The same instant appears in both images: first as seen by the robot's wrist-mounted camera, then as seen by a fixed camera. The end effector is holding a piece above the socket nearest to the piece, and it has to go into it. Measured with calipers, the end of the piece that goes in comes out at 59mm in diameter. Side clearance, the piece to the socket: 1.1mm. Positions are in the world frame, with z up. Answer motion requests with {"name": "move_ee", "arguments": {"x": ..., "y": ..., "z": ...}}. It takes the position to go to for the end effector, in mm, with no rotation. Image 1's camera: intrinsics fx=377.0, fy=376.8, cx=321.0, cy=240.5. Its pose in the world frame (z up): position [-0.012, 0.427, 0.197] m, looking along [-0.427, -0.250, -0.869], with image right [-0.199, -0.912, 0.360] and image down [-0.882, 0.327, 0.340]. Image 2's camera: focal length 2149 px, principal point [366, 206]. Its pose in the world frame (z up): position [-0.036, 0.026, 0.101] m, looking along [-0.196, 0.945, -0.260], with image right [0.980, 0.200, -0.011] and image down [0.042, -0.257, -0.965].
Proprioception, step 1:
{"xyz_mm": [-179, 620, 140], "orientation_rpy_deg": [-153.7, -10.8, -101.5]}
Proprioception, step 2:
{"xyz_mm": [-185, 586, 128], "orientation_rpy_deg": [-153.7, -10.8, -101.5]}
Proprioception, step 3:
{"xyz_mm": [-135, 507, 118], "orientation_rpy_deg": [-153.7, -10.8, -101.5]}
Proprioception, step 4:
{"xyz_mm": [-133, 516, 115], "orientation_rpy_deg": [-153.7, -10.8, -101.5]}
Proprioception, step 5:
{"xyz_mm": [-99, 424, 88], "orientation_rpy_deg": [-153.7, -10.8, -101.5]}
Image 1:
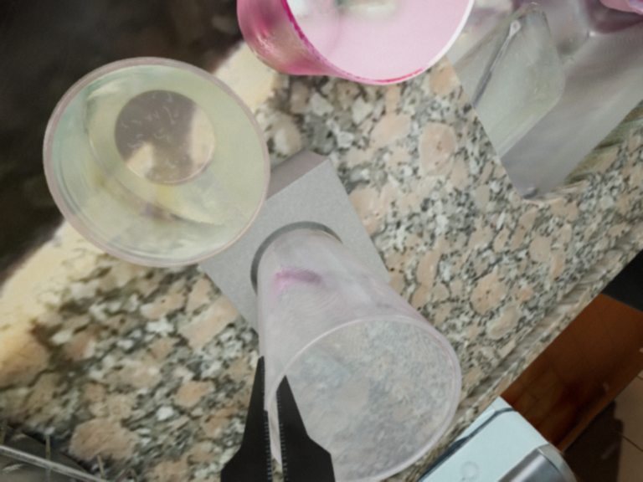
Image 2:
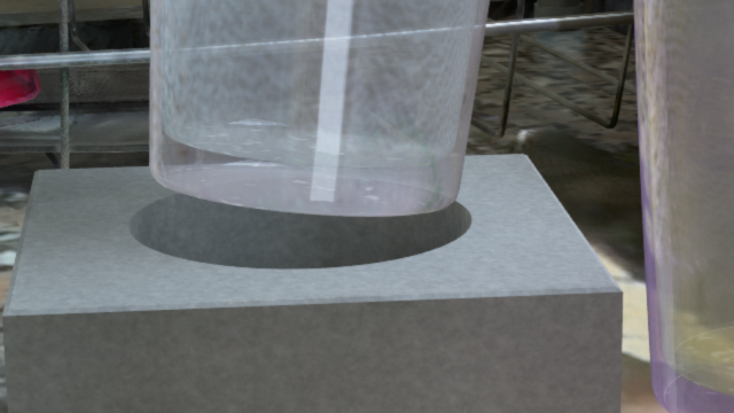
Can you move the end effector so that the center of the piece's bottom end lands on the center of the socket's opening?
{"name": "move_ee", "arguments": {"x": -100, "y": 424, "z": 83}}
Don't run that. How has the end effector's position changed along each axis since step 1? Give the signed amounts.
[80, -196, -52]
